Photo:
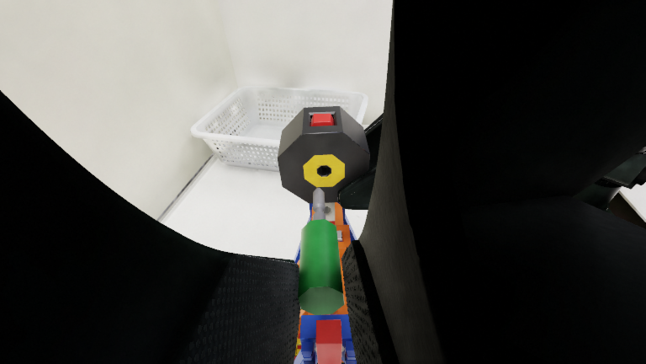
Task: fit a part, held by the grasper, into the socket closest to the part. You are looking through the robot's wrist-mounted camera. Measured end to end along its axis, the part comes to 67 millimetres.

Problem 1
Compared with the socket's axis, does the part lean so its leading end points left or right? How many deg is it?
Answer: 0 degrees
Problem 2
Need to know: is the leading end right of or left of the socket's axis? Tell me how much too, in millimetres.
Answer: Left, 3.4 mm
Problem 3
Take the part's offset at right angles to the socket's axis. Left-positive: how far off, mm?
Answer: 3.4 mm
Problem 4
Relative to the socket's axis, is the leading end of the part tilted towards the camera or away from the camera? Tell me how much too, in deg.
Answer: Away, 9 degrees
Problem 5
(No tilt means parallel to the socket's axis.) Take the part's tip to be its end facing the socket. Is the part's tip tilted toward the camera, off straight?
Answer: No.
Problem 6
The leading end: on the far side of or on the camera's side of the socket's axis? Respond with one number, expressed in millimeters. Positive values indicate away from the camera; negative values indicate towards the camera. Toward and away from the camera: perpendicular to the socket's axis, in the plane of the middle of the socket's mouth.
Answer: 6.2
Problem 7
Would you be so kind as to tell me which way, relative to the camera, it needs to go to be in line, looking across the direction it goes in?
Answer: Toward the camera
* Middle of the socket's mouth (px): (324, 171)
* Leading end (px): (318, 189)
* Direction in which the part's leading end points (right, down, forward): [-0.03, -0.53, 0.85]
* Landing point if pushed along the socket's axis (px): (318, 180)
